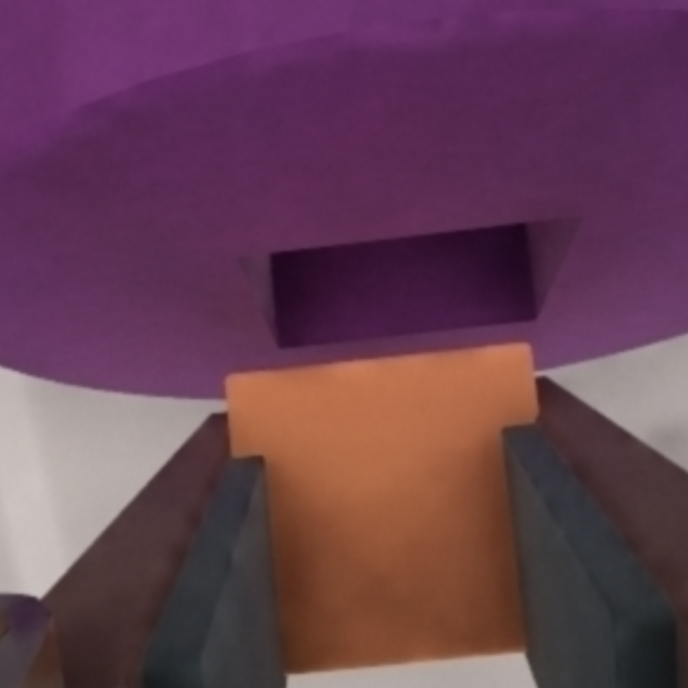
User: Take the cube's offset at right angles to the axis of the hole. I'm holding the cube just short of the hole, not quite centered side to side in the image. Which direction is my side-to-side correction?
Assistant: Rightward.
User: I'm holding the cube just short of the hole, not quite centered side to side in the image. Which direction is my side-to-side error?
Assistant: Leftward.
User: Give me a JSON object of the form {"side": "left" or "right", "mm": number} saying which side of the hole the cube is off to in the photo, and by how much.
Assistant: {"side": "left", "mm": 4}
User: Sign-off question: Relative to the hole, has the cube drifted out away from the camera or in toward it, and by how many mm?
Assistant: Out away from the camera, 4 mm
